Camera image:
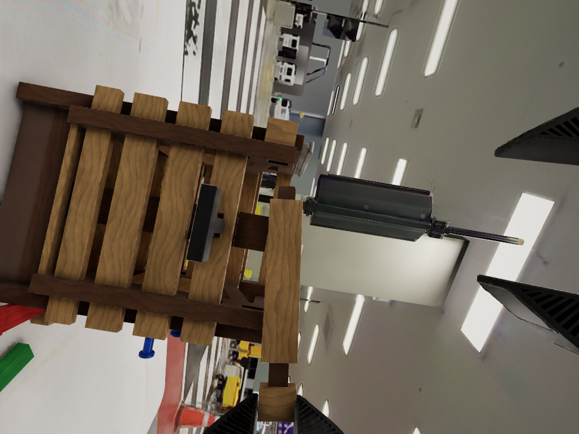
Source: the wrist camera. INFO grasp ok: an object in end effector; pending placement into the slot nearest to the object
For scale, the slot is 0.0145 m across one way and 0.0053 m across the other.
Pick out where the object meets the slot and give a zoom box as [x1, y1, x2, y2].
[210, 130, 340, 260]
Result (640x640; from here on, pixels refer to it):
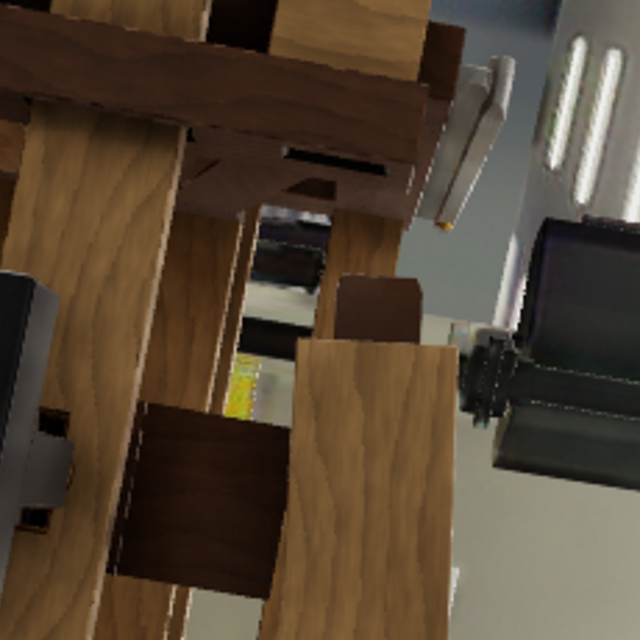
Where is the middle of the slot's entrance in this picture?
[335, 162]
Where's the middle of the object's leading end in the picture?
[379, 278]
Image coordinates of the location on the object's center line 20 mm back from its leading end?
[373, 418]
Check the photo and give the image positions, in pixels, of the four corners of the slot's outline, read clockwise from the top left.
[286, 148], [384, 166], [382, 175], [287, 157]
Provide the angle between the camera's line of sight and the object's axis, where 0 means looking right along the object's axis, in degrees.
73
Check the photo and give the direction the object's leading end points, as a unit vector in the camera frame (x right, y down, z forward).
[0.04, -0.98, 0.19]
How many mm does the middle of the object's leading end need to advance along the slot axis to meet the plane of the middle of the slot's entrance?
17.5 mm
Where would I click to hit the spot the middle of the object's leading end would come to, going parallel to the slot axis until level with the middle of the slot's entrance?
[401, 157]
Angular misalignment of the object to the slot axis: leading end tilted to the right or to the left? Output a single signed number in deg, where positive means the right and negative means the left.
-7
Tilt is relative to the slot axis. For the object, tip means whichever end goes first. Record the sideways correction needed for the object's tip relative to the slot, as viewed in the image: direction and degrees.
Right, 7°
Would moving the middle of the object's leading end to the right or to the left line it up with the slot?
Left
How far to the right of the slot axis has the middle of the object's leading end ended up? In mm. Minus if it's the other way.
9.3
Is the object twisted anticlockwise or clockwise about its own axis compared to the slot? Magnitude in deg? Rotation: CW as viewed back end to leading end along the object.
2° anticlockwise
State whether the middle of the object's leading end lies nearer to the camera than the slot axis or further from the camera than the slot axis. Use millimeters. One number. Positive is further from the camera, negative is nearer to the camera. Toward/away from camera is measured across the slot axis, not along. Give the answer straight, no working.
-9.8
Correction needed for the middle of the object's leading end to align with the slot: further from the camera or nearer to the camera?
Further
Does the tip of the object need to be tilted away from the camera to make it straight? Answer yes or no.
no
